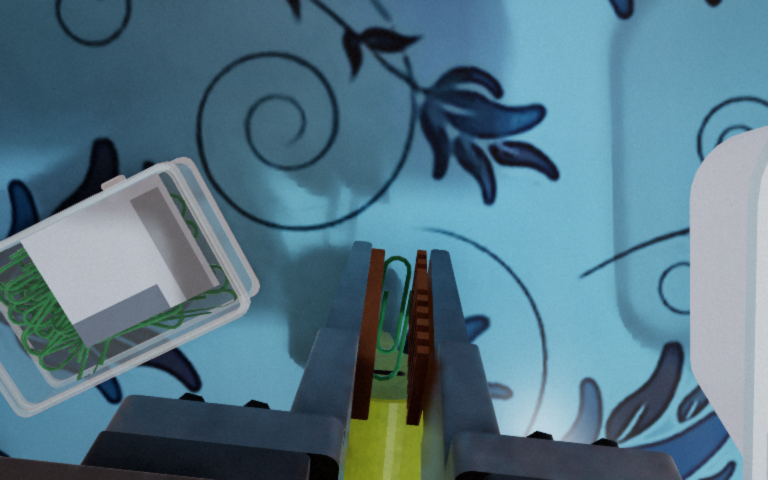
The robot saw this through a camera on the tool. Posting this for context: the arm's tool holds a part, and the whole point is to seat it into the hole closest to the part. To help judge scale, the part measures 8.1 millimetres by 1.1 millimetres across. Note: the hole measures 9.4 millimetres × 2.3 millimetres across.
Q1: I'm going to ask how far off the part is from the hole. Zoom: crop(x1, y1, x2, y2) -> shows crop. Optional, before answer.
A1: crop(270, 270, 460, 460)
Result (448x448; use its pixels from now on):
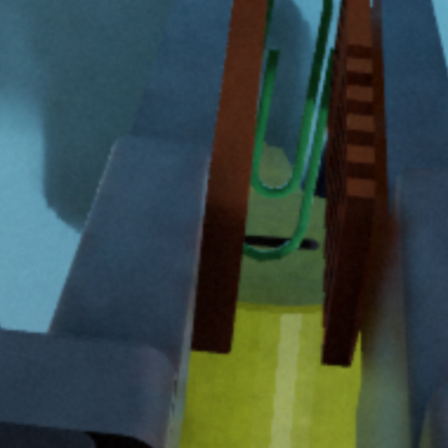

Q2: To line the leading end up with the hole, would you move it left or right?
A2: Right

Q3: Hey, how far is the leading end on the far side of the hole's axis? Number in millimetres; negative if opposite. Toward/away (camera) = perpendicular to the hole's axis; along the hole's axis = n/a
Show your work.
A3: Leading end at (258, 261), hole at (267, 241)
Gap along the axis ≈ 1.5 mm
Pushed straight in, it lands at (257, 276)
Its miss has a component of 35.2 px closer to the camera
Scale that way ≈ 4.23 px/mm
Offset = 35.2 / 4.23 = 8.3 mm
Final answer: -8.3

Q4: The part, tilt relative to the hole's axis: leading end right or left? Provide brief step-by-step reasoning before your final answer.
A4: Leading end at (258, 261)
20 mm back along its center line: (294, 63)
If it were straight, that would be at (276, 64)
The difference has a component of 18.7 px right
At about 10.58 px/mm, that's 18.7 / 10.58 = 1.8 mm
Its tail end leans asin(1.8 / 20) = 5° that way, so its leading end points left
Final answer: Left

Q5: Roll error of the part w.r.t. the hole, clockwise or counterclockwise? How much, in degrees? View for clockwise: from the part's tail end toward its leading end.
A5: 2° clockwise
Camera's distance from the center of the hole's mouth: 15.5 cm
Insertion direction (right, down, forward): [-0.08, 0.98, 0.21]
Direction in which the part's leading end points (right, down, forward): [-0.17, 0.97, 0.15]
